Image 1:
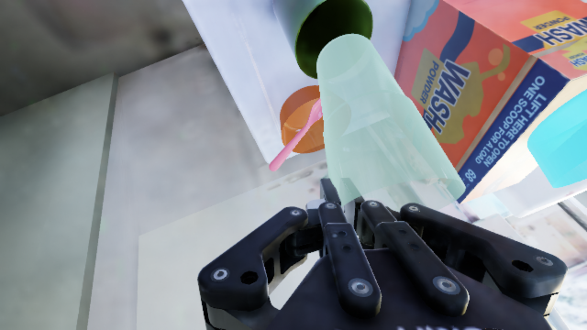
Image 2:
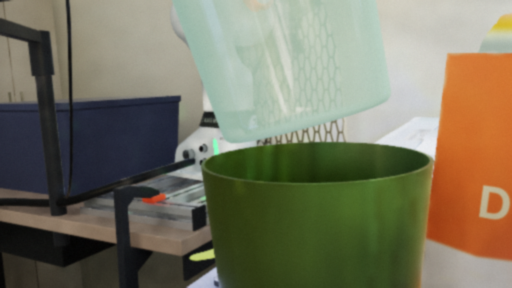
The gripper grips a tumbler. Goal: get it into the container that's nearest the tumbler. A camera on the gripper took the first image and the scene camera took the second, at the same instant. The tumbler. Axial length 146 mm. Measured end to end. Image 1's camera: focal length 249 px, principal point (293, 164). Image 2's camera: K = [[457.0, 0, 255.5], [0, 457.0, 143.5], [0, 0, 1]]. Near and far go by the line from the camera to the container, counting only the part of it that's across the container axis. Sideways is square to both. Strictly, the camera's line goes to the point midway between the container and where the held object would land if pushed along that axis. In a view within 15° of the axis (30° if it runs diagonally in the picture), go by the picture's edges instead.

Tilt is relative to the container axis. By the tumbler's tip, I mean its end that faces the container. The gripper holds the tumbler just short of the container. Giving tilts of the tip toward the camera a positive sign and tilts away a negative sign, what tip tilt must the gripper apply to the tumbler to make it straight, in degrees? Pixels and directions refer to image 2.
-2°
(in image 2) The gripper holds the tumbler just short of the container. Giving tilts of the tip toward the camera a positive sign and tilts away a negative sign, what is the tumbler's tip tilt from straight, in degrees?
+2°
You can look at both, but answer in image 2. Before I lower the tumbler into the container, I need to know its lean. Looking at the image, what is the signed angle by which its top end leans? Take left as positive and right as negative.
13°
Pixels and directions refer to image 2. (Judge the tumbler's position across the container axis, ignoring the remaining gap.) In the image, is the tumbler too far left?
Yes
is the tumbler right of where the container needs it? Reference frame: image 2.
no
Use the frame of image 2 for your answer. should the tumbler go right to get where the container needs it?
yes
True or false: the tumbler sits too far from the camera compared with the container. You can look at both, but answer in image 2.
False
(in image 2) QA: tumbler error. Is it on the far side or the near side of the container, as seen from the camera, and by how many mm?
Near side, 12.4 mm
